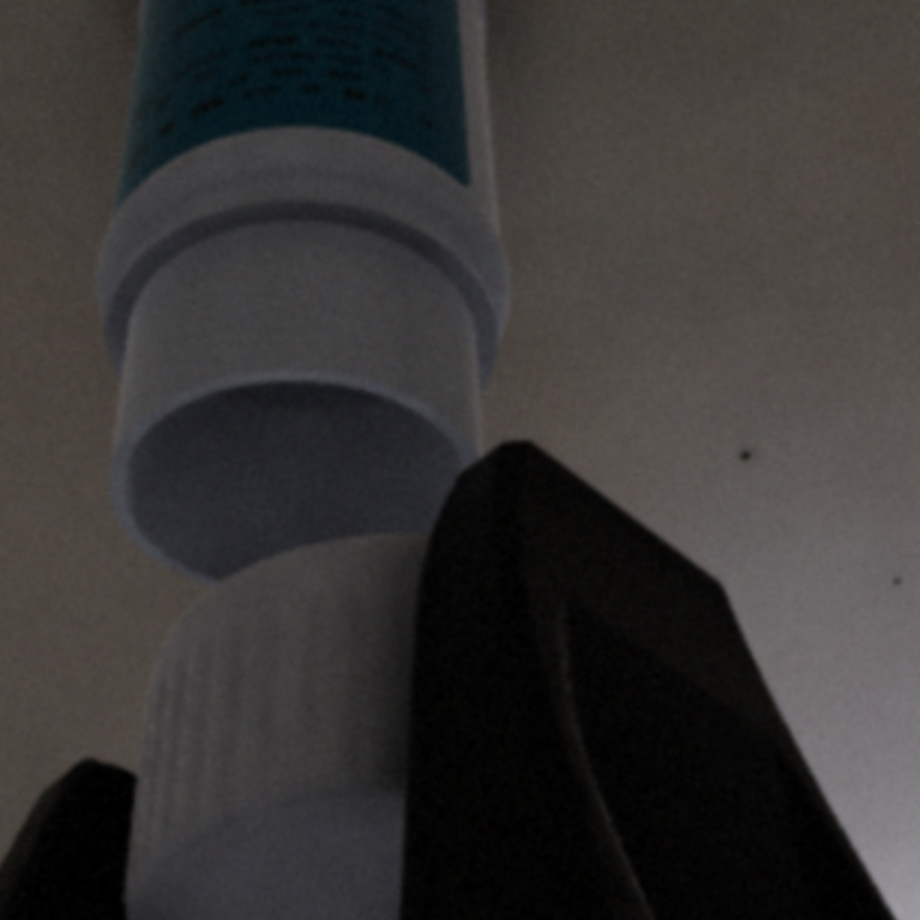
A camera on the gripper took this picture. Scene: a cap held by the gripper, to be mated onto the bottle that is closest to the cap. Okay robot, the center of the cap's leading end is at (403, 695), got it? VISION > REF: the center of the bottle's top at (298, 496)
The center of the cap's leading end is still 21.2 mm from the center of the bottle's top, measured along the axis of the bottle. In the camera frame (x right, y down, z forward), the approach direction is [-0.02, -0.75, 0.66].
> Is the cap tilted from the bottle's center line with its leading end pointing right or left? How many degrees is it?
1° right
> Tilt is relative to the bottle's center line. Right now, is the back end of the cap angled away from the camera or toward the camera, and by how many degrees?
Toward the camera, 5 degrees
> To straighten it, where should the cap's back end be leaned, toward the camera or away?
It should be leaned away from the camera.
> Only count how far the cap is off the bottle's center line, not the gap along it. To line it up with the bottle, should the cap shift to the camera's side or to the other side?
the other side
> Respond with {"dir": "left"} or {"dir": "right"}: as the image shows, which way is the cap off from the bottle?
{"dir": "right"}
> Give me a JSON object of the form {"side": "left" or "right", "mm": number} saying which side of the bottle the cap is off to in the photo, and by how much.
{"side": "right", "mm": 8.1}
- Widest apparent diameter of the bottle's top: 376 px
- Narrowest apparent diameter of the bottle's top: 231 px
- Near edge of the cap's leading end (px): (411, 529)
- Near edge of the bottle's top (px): (293, 369)
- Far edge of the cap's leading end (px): (396, 827)
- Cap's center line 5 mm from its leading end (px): (404, 755)
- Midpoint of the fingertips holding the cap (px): (377, 710)
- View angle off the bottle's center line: 52°
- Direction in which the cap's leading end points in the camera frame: [-0.01, -0.70, 0.72]
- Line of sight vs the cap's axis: 55°
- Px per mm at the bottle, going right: 12.2
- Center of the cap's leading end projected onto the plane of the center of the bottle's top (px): (398, 463)
